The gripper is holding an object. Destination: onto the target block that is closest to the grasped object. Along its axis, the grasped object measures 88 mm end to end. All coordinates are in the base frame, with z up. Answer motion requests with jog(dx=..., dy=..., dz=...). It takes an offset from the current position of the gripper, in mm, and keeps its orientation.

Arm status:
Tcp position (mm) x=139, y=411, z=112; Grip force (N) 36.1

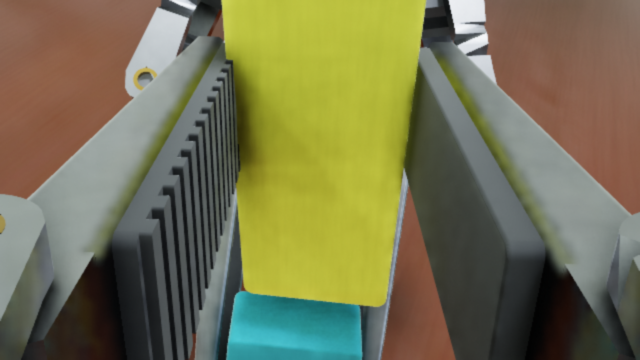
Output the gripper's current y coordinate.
411 mm

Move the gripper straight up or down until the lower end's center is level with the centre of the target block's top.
jog(dx=0, dy=0, dz=-12)
